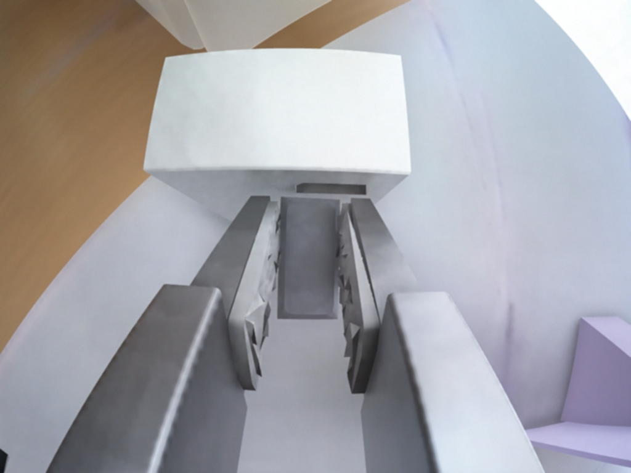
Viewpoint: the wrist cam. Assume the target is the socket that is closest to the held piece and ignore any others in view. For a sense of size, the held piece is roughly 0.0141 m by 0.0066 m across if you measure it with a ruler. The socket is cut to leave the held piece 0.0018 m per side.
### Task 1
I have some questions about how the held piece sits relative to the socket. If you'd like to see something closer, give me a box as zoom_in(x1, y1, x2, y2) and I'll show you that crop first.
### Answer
zoom_in(210, 170, 440, 400)
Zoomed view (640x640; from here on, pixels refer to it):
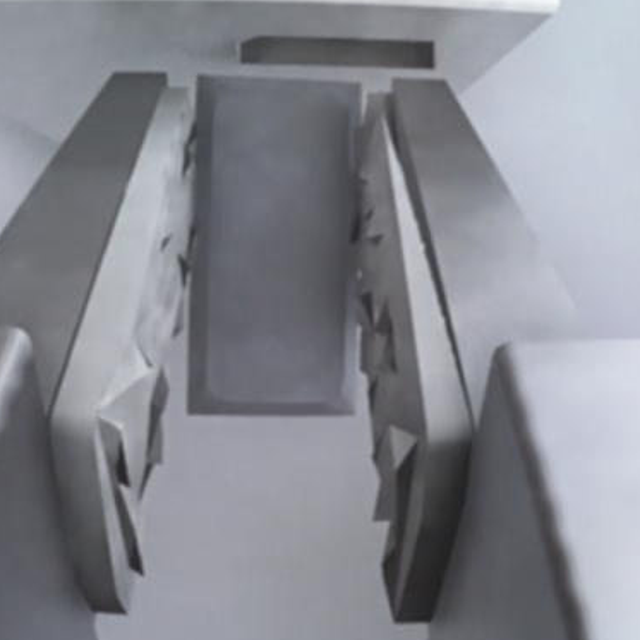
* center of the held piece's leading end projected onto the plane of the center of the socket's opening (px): (278, 58)
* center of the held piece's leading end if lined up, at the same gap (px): (342, 77)
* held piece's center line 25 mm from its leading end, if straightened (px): (272, 373)
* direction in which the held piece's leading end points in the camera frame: [0.02, -0.99, 0.10]
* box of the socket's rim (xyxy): [237, 36, 451, 69]
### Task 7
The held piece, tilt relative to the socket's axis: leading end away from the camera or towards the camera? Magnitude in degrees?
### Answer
away, 1°
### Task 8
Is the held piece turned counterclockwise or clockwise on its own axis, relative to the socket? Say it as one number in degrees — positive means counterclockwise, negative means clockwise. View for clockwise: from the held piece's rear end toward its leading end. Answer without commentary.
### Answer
-6
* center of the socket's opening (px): (342, 53)
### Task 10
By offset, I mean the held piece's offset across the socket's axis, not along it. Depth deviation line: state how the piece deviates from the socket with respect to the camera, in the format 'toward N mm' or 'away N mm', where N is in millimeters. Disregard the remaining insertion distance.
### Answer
away 2 mm
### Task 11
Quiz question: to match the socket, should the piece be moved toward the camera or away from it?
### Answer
Toward it
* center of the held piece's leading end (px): (278, 81)
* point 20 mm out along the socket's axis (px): (339, 292)
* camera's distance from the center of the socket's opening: 7.5 cm
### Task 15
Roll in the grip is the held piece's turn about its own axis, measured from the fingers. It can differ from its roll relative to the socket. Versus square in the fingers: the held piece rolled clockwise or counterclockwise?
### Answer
clockwise
